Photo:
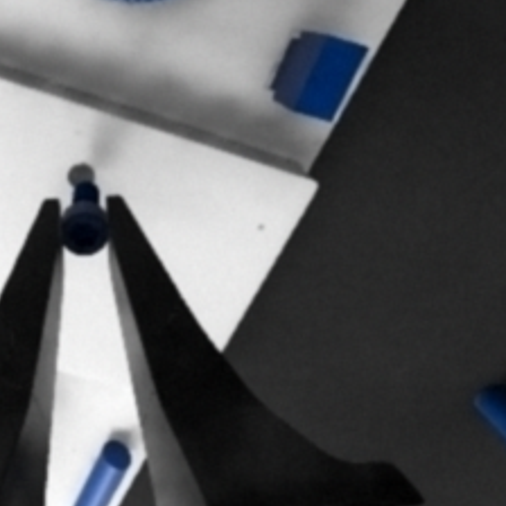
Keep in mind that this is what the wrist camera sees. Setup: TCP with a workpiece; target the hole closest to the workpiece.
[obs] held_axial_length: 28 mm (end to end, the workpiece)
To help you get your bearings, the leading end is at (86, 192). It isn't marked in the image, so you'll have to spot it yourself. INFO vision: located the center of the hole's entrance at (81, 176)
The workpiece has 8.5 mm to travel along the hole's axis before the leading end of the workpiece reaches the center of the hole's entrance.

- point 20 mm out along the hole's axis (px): (81, 201)
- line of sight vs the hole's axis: 21.2°
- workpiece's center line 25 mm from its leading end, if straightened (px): (86, 229)
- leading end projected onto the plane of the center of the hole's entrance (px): (86, 182)
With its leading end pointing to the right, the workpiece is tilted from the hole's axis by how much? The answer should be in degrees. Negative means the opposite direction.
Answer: 1.2
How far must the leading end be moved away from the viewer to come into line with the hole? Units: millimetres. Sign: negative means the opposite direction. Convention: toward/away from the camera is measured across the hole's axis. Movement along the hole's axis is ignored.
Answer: -2.0
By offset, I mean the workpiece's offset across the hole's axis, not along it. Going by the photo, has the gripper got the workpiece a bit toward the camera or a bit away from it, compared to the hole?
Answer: A bit away from the camera, 2.0 mm.
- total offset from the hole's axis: 2.5 mm
